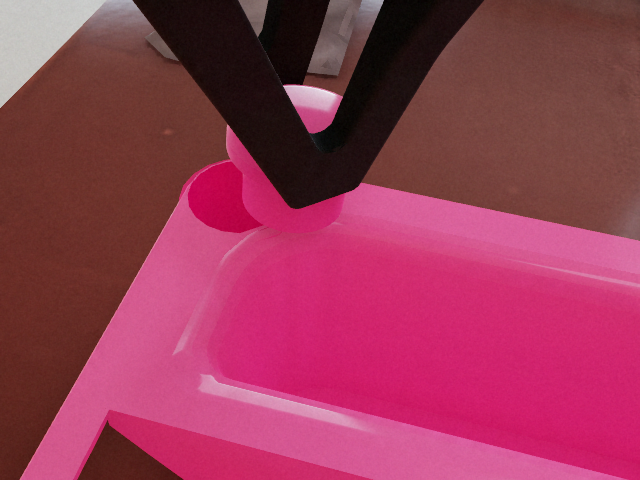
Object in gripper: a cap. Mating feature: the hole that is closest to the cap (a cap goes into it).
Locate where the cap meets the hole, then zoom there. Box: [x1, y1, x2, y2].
[190, 40, 510, 360]
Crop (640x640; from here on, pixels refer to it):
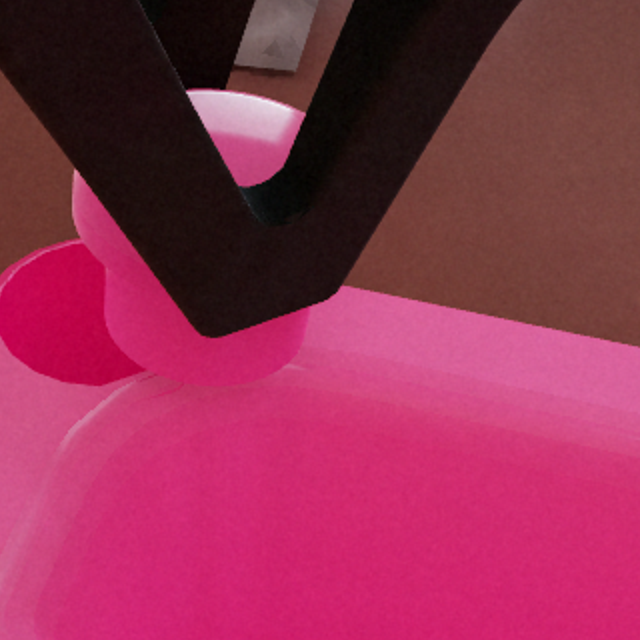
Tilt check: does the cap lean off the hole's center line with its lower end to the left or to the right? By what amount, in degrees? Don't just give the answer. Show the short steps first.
Lower end at (206, 315)
20 mm back along its center line: (224, 164)
If it were straight, that would be at (211, 168)
The difference has a component of 13.3 px to the right
At about 10.11 px/mm, that's 13.3 / 10.11 = 1.3 mm
Its rear end leans asin(1.3 / 20) = 4° that way, so its lower end points to the left
=> Left, 4°
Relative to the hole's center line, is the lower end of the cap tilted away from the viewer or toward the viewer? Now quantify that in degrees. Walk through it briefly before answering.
If it were straight, the cap would be seen about 47° from end-on
It's seen about 49° from end-on
Its rear end leans 49 - 47 = 2° away from the viewer, so its lower end points toward the viewer
=> Toward, 2°
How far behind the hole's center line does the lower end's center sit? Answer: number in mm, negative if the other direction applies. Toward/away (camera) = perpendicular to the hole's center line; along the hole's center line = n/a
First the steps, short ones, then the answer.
Lower end at (206, 315), hole at (102, 310)
Gap along the axis ≈ 4.7 mm
Pushed straight in, it lands at (204, 347)
Its miss has a component of 36.6 px toward the viewer
Scale that way ≈ 6.17 px/mm
Offset = 36.6 / 6.17 = 5.9 mm
=> -5.9
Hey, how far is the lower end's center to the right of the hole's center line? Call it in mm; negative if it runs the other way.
11.5
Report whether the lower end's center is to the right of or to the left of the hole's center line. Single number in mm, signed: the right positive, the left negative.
11.5
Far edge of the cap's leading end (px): (203, 252)
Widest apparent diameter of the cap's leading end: 203 px
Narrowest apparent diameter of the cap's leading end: 133 px
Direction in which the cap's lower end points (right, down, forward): [-0.12, 0.71, 0.69]
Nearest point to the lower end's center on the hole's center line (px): (101, 278)
